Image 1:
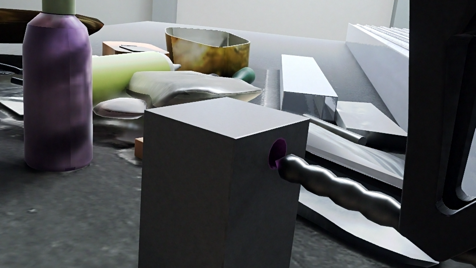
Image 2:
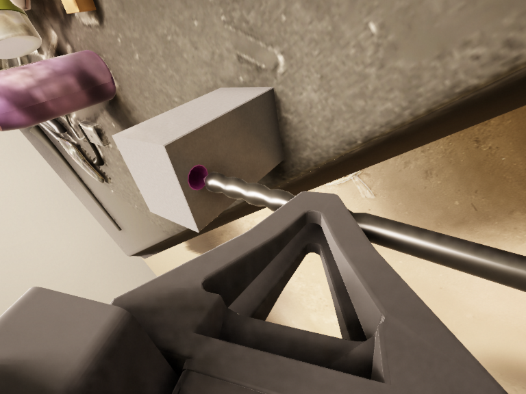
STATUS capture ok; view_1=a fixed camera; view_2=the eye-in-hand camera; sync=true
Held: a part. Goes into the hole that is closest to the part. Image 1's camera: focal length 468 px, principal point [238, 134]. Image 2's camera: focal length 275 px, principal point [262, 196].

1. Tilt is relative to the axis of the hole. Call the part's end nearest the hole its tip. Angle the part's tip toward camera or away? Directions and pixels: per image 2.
away
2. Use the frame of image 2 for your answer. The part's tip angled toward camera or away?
toward
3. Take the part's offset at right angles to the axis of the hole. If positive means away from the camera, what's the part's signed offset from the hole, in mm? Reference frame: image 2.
+3.0 mm
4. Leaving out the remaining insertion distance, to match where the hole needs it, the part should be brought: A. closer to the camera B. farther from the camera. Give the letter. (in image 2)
A
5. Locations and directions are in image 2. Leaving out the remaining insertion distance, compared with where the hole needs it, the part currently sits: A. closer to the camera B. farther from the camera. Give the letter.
B
